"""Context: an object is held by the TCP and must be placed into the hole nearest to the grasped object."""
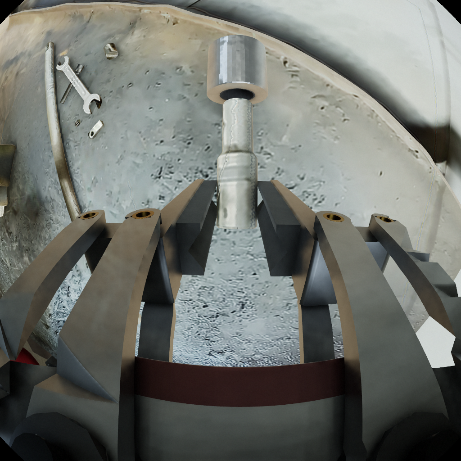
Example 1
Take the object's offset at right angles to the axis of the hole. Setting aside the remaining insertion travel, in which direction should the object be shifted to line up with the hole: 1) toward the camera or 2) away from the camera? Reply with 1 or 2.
2
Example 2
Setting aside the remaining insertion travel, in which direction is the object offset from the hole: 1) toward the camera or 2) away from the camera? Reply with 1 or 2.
1
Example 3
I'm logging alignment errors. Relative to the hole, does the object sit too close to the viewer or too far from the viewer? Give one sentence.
It sits too close to the viewer.
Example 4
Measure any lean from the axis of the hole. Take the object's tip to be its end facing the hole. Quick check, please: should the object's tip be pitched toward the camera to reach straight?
Yes
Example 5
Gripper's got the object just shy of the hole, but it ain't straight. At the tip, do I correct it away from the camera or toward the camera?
Toward
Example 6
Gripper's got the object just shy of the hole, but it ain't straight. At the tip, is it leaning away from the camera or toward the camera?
Away
